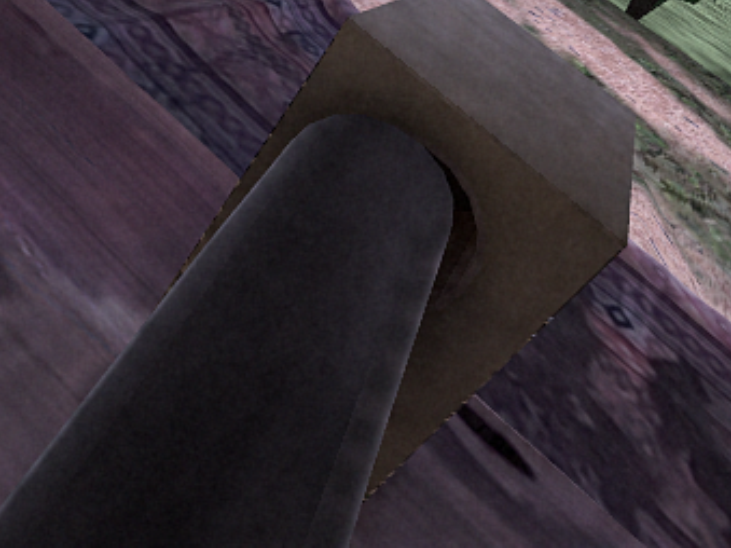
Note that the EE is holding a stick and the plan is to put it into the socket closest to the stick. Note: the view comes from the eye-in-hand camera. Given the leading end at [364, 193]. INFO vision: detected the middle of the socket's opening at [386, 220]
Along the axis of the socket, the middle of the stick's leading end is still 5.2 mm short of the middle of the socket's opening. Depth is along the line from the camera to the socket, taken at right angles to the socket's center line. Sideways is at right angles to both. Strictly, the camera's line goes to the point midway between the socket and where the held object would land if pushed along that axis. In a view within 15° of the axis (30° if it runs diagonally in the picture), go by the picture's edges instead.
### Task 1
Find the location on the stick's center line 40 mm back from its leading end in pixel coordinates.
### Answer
[199, 505]
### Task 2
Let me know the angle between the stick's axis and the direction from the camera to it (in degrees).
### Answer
40°
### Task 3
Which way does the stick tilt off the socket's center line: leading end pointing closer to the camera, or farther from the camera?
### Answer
Closer
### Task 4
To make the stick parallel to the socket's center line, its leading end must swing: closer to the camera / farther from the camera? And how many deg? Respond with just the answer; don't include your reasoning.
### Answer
Farther, 7°
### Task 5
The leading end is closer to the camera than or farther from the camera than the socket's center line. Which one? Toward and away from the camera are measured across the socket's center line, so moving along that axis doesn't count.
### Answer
Closer
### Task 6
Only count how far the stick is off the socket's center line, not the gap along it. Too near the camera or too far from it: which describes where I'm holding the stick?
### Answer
Too near the camera.
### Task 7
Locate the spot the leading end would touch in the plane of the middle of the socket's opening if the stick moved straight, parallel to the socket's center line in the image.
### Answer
[379, 179]
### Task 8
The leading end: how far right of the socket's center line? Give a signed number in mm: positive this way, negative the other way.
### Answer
-4.4
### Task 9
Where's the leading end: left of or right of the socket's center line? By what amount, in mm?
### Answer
Left, 4.4 mm
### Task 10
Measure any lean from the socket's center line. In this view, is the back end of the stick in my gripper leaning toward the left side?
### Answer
No
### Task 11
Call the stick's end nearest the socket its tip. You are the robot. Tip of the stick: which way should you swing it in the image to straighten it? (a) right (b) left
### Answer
a
